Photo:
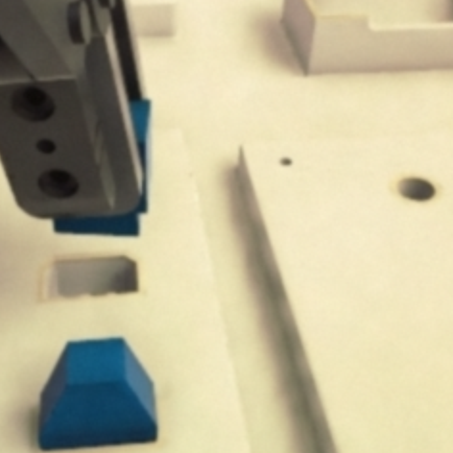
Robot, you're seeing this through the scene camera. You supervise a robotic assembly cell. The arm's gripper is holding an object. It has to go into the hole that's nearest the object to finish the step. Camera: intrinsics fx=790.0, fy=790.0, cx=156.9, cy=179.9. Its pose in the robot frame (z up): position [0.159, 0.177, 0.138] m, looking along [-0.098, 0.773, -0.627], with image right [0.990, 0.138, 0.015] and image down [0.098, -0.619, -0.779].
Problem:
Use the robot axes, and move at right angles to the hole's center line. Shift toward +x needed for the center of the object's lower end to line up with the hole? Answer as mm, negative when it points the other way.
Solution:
-3
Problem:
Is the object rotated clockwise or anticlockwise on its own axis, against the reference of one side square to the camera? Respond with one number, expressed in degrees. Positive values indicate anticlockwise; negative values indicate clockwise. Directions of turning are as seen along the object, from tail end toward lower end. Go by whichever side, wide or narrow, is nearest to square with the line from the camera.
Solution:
-10
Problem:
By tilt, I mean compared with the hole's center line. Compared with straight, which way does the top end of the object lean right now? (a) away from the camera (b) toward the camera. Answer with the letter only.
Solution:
b
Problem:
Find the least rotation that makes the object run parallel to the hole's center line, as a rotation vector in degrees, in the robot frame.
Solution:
[-4, 1, 0]
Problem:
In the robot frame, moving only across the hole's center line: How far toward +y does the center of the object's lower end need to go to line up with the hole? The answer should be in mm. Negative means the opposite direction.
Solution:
1
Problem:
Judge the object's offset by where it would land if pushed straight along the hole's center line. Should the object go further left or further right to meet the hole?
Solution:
left
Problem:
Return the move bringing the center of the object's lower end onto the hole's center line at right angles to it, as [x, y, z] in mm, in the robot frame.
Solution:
[-2.7, 1.3, 0.0]
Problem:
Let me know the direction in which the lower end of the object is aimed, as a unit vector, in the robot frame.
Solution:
[0.01, 0.07, -1.00]
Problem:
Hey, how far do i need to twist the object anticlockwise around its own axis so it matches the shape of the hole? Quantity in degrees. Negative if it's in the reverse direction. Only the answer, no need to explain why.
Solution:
10
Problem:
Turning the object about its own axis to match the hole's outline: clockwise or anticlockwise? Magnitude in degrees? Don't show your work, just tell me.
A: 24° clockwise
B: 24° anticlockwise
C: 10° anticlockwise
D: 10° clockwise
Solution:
C
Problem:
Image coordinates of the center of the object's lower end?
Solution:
(98, 220)
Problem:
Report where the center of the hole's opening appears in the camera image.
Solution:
(90, 275)
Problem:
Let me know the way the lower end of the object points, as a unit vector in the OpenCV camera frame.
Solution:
[0.01, 0.73, 0.68]
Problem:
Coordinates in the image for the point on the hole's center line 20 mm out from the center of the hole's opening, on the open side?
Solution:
(86, 204)
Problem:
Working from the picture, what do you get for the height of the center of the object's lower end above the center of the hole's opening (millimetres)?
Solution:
17 mm
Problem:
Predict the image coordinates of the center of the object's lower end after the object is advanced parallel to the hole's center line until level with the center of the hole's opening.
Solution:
(101, 281)
